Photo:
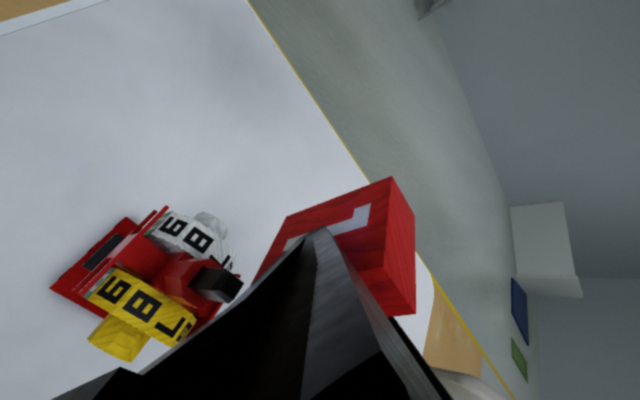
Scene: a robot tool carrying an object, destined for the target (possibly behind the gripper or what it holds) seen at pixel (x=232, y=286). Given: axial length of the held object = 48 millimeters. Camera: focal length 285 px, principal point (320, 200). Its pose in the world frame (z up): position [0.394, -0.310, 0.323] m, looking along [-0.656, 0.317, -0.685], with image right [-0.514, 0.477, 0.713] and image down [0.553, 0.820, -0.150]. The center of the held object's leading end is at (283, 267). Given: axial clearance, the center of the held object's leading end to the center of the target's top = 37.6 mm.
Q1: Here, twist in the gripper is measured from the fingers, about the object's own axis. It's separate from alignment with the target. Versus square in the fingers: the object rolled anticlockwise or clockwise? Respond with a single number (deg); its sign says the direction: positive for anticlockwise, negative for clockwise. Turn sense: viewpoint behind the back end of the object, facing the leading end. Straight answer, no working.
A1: 1

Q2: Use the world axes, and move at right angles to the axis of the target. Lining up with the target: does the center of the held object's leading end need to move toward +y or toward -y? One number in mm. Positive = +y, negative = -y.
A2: 7

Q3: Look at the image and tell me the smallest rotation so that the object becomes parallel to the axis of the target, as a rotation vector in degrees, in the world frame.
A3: [-2, 15, 0]

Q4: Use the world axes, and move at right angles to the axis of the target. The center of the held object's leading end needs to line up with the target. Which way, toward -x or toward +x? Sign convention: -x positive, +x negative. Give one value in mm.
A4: -6

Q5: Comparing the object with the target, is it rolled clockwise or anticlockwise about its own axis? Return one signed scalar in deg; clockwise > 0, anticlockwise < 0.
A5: -1

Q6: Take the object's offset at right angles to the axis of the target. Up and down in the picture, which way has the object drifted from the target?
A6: Up

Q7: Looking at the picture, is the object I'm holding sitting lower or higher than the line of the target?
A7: higher

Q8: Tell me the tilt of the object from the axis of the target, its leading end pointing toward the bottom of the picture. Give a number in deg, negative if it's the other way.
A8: 13

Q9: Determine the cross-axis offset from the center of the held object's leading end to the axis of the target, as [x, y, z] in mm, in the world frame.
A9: [6.0, 6.9, 0.0]

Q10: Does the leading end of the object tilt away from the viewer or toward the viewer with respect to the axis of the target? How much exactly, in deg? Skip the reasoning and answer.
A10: 9° toward

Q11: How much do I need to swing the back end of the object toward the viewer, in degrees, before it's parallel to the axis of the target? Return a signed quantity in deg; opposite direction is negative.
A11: 9
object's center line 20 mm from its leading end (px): (325, 256)
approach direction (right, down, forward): [-0.71, 0.15, 0.69]
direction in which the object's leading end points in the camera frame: [-0.80, 0.32, 0.50]
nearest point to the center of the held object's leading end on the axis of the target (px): (283, 292)
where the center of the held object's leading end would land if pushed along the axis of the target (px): (233, 266)
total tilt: 15°
